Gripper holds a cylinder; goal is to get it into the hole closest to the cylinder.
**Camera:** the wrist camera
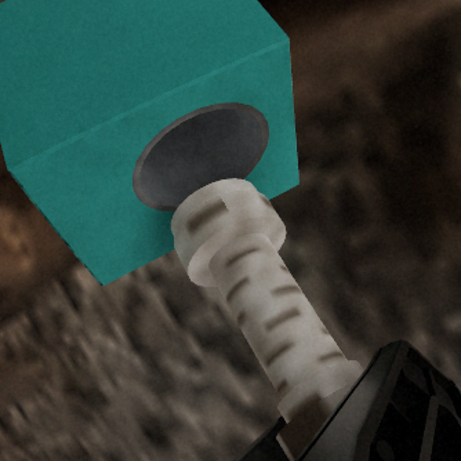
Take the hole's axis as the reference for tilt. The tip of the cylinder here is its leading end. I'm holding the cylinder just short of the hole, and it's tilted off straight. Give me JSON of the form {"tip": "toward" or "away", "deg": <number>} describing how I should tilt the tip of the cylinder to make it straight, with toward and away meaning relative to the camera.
{"tip": "toward", "deg": 3}
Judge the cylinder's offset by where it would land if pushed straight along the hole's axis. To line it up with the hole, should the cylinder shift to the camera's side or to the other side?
the camera's side
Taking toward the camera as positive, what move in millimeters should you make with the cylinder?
8.6 mm
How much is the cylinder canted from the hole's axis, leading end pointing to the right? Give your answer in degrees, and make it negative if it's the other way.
1
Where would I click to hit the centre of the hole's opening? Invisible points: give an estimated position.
(203, 160)
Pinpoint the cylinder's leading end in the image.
(213, 210)
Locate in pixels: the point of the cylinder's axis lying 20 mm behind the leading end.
(265, 300)
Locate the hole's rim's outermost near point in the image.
(182, 122)
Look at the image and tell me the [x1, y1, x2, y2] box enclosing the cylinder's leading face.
[169, 176, 256, 241]
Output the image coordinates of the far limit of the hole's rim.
(220, 192)
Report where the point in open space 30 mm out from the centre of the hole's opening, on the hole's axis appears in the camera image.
(293, 305)
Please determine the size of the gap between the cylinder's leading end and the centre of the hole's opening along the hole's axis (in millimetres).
4.4
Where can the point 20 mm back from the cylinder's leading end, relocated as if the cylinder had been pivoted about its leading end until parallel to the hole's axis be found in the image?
(269, 301)
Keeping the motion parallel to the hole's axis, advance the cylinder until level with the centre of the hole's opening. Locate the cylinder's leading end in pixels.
(203, 192)
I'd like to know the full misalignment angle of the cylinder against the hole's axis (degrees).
3
